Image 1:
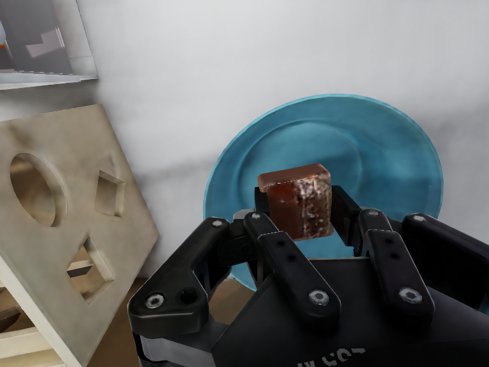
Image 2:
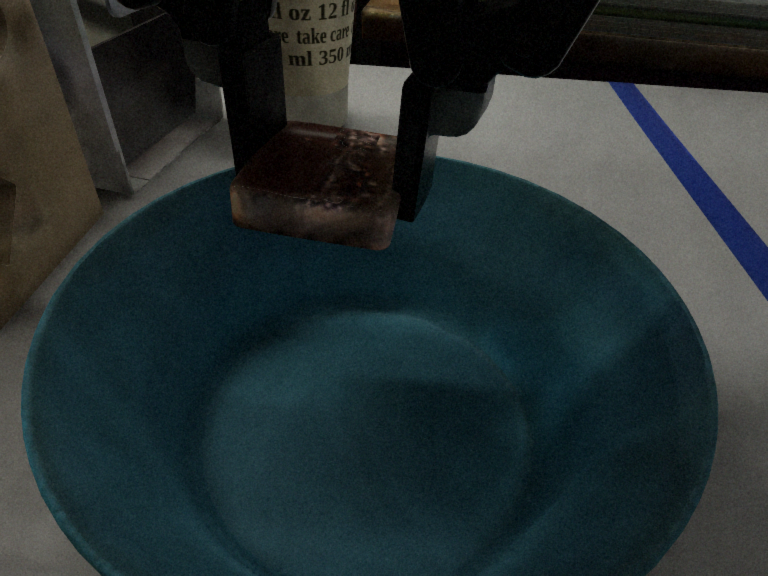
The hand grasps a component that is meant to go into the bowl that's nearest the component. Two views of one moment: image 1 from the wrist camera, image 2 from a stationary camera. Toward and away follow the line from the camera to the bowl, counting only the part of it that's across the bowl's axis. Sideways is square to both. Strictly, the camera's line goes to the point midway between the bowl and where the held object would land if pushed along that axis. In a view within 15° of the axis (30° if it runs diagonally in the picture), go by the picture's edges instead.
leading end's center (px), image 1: [292, 200]
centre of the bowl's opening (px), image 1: [320, 216]
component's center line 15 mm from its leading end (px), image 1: [296, 209]
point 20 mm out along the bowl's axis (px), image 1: [327, 231]
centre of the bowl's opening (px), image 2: [378, 296]
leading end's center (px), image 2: [327, 201]
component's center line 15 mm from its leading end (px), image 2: [328, 155]
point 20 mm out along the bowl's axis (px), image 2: [382, 239]
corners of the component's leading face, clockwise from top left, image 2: [280, 160], [408, 178], [388, 254], [227, 230]
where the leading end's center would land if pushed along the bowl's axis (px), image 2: [328, 237]
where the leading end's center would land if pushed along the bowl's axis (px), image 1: [289, 191]
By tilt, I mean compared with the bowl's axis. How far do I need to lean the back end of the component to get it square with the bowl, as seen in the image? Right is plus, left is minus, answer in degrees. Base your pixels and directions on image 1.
-1.9°
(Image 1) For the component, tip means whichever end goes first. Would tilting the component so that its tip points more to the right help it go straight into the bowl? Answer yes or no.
yes
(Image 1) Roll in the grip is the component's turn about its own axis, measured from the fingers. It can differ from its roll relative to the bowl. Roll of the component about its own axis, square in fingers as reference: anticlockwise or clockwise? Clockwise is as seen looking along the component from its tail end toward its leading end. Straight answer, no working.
anticlockwise
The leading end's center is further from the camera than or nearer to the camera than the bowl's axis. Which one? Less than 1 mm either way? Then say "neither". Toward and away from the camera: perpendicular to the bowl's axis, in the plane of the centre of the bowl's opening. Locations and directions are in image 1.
nearer
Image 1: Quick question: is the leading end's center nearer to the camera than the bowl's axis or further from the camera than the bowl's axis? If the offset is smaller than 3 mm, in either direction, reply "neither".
nearer
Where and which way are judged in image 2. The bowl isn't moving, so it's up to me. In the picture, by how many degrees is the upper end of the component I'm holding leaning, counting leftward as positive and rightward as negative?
-1.6°
